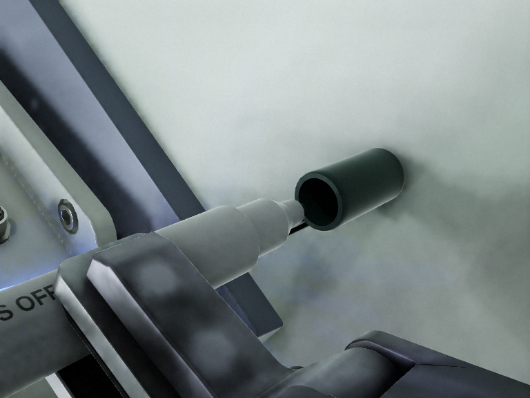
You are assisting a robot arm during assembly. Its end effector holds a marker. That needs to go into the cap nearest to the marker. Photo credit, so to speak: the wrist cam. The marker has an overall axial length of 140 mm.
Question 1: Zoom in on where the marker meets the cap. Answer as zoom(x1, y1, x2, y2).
zoom(220, 130, 390, 300)
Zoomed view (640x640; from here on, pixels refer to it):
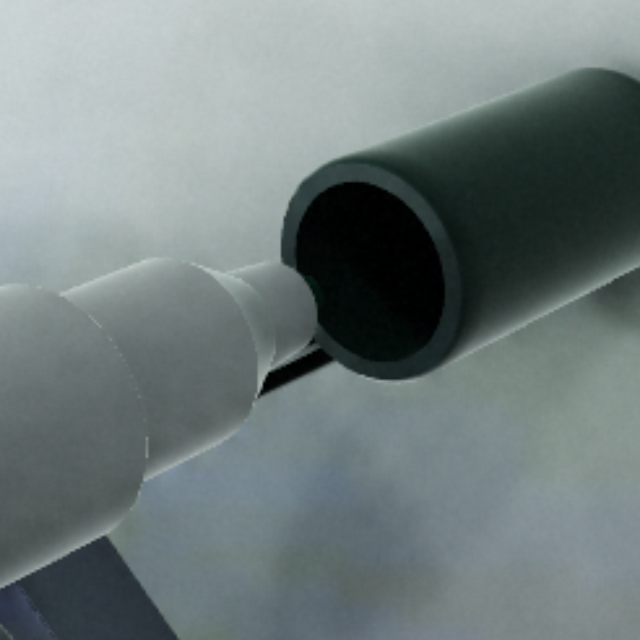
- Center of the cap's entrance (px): (368, 272)
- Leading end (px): (311, 292)
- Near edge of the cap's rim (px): (434, 242)
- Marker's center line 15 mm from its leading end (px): (187, 348)
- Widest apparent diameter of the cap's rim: 188 px
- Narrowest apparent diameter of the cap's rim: 139 px
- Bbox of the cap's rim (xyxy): [297, 182, 445, 361]
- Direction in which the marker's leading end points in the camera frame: [0.63, -0.25, 0.74]
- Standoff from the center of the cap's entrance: 2.2 mm
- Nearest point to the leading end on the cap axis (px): (350, 280)
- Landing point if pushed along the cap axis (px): (330, 284)
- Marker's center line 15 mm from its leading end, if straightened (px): (176, 353)
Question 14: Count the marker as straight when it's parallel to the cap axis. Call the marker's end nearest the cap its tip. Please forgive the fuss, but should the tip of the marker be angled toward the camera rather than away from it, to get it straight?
Yes
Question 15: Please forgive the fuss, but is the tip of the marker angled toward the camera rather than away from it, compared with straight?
No
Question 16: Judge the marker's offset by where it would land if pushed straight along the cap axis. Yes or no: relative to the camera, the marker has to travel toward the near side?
Yes
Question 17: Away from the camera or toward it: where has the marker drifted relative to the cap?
Away from it
